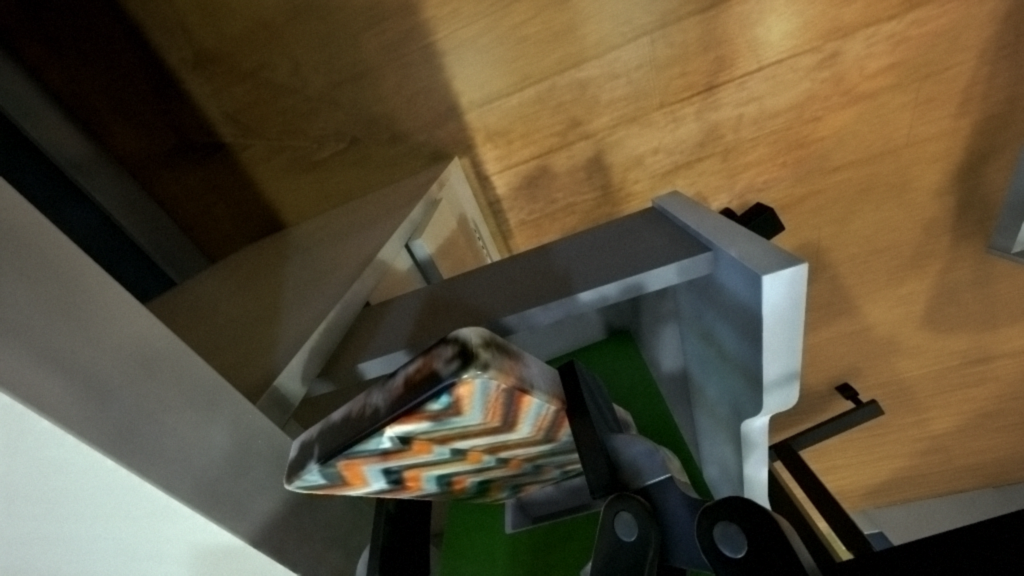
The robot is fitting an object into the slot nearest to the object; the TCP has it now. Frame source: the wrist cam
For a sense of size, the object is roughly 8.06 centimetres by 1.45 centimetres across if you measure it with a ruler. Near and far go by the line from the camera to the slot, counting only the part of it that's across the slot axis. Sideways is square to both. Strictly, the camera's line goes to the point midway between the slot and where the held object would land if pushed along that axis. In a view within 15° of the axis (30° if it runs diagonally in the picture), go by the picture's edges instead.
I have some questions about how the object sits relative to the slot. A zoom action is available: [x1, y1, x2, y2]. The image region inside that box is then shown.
[330, 106, 800, 576]
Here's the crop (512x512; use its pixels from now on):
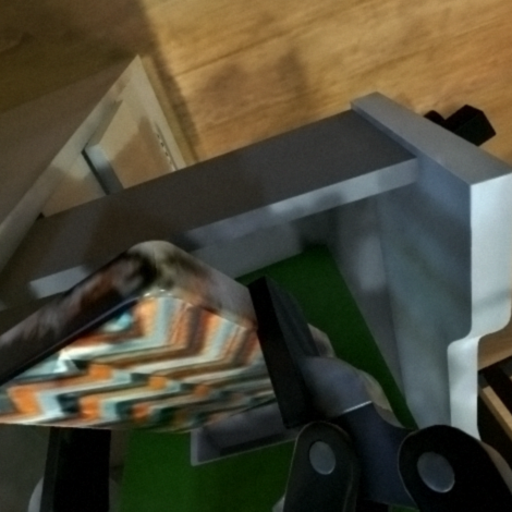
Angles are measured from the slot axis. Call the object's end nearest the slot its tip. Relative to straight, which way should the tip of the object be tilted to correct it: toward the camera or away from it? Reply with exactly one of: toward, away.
toward
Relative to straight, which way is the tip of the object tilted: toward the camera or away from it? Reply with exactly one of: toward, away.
away
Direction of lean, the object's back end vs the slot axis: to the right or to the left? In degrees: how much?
Left, 19°
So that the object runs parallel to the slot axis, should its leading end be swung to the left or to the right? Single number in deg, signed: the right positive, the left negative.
-19
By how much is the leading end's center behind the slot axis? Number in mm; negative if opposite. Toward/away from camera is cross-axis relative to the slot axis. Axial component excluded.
+0.7
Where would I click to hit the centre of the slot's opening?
x=276, y=422
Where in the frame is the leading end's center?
x=253, y=386
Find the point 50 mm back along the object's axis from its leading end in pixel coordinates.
x=179, y=368
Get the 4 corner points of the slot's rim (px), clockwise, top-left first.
x=197, y=425, x=357, y=380, x=372, y=418, x=197, y=463
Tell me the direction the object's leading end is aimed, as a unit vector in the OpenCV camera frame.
[0.60, 0.46, 0.65]
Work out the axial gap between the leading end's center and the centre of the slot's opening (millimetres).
28.5 mm
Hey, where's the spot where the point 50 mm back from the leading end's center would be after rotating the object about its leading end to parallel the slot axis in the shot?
x=200, y=315
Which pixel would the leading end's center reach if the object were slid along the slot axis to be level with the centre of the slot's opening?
x=277, y=418
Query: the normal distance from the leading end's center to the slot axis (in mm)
1.6 mm
